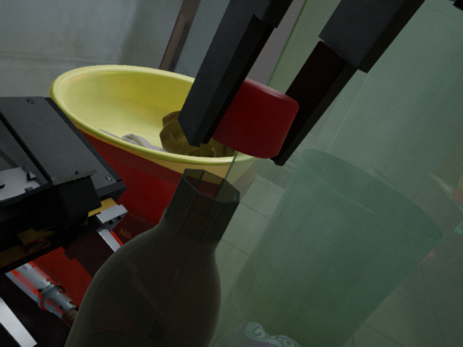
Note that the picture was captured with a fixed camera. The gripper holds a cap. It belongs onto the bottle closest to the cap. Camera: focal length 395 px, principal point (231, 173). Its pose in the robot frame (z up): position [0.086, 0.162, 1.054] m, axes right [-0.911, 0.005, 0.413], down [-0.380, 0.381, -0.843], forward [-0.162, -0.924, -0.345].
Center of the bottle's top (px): (212, 184)
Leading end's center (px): (237, 142)
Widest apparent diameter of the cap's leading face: 80 px
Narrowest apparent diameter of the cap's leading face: 16 px
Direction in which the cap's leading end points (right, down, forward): [-0.37, 0.88, 0.28]
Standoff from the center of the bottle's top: 19 mm
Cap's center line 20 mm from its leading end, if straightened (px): (260, 94)
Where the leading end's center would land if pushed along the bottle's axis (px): (217, 185)

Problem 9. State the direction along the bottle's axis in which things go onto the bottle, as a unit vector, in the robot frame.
[0.00, 0.00, -1.00]

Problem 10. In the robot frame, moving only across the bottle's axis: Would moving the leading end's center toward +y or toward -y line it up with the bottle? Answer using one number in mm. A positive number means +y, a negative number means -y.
2

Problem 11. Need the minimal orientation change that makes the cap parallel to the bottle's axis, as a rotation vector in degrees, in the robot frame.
[-4, -2, 0]

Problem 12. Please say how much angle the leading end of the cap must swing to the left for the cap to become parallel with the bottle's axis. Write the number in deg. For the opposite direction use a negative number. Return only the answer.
3

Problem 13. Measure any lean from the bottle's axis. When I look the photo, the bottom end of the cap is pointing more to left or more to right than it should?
right

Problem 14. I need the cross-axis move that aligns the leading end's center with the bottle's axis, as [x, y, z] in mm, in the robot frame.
[2.2, 1.6, 0.0]

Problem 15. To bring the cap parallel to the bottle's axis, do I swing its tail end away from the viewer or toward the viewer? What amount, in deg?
Toward, 4 deg

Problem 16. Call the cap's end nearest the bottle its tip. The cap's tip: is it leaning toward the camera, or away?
toward

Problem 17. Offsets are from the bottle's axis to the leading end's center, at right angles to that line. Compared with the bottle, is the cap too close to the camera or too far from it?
Too far

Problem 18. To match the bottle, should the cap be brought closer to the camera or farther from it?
Closer

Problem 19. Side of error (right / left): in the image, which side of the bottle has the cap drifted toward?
Right

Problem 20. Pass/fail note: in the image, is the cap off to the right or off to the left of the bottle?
Off to the right
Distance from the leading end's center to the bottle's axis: 3 mm
